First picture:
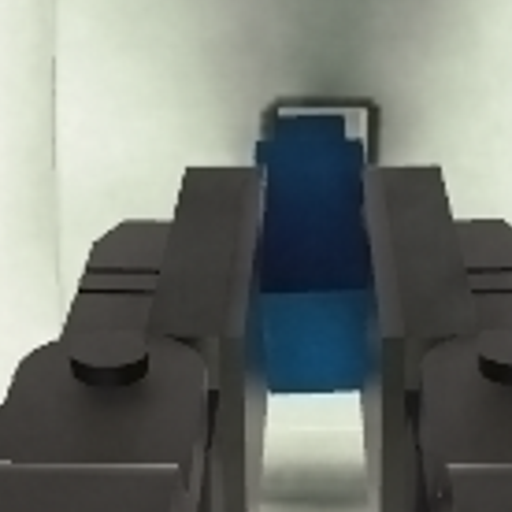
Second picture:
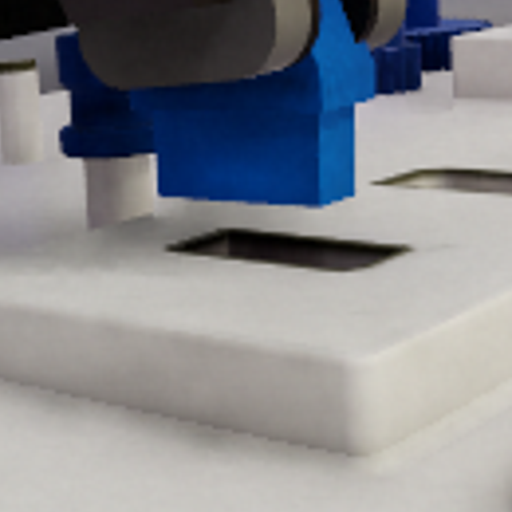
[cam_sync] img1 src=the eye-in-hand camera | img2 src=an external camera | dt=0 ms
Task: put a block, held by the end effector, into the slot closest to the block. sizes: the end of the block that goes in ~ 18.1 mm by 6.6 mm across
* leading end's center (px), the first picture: (316, 201)
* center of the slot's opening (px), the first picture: (320, 205)
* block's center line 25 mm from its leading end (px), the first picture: (320, 336)
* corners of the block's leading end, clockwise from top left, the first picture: (273, 116), (344, 110), (357, 282), (289, 287)
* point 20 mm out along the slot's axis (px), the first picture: (322, 305)
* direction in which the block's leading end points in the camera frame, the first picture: [0.01, -0.28, 0.96]
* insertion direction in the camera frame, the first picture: [0.01, -0.28, 0.96]
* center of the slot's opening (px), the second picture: (284, 248)
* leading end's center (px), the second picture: (255, 196)
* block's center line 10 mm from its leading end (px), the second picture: (250, 89)
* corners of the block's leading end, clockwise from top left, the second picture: (157, 197), (195, 185), (357, 195), (323, 208)
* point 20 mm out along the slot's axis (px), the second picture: (272, 32)
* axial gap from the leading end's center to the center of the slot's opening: 5 mm
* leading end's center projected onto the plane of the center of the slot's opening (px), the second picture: (258, 246)
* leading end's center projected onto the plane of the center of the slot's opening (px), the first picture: (316, 179)

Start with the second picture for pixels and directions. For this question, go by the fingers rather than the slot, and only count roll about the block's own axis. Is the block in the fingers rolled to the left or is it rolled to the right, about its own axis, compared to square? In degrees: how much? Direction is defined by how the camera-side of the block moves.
right, 4°

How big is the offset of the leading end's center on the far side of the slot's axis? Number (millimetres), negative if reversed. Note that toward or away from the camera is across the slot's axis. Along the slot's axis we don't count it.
1

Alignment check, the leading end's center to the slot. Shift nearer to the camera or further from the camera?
nearer

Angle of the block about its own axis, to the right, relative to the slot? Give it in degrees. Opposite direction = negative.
6
